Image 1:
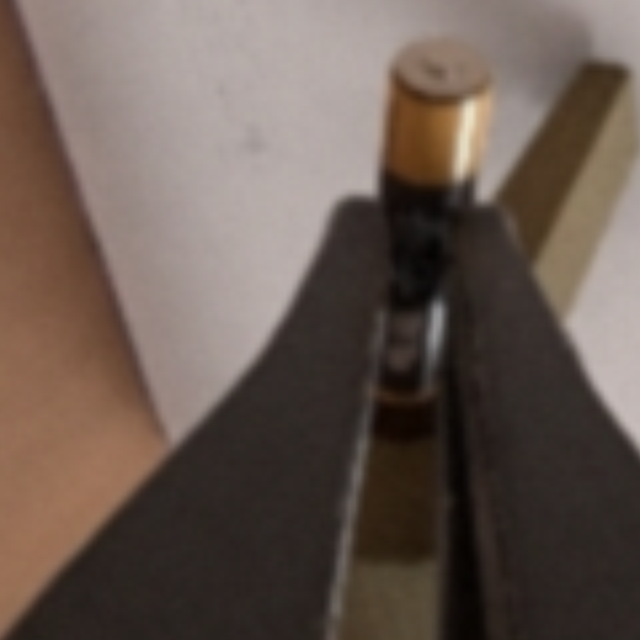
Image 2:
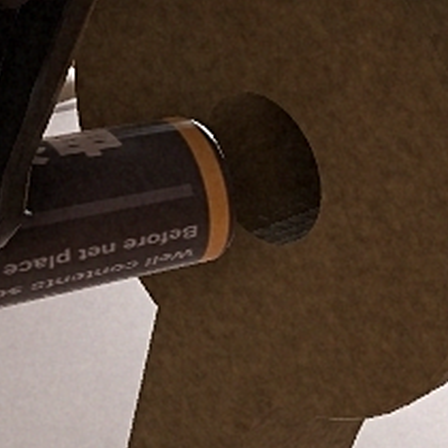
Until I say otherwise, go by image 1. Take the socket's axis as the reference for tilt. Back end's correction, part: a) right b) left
b

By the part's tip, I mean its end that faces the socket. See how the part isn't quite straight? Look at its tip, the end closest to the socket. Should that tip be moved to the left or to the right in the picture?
Right

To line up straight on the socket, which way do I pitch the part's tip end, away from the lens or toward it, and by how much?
Toward the lens, 5°

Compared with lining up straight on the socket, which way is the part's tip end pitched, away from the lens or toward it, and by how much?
Away from the lens, 5°

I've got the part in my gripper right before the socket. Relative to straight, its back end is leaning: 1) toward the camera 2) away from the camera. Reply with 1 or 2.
1
